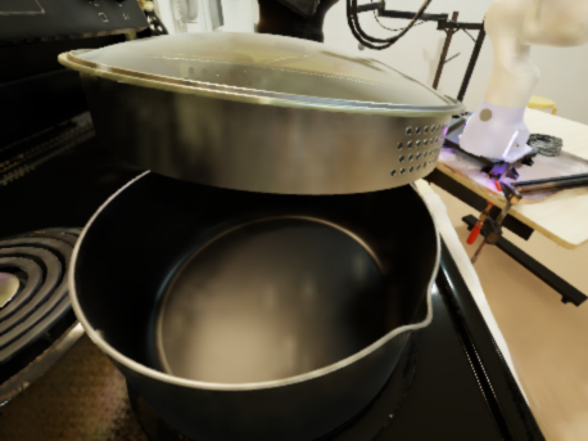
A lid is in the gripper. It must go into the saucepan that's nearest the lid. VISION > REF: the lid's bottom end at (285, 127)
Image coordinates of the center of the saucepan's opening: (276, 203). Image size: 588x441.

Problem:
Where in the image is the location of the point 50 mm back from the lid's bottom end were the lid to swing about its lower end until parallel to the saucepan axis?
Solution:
(283, 41)

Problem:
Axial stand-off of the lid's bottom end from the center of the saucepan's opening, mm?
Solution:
38.5 mm

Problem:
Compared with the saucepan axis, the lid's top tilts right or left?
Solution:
right

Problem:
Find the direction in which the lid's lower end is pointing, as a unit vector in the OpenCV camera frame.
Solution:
[-0.13, 0.89, 0.44]

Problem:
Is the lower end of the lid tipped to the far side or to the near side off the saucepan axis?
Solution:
near side

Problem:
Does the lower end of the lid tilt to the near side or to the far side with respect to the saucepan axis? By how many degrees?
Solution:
near side, 7°

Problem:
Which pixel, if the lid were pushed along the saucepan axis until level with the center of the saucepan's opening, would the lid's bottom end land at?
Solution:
(287, 176)

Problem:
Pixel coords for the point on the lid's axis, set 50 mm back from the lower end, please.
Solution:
(290, 42)

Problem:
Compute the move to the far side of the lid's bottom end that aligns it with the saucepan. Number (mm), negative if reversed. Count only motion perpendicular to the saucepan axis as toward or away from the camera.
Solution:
-34.2

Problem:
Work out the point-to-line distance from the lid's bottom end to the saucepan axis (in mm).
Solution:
35.2 mm

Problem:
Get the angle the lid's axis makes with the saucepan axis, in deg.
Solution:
9°
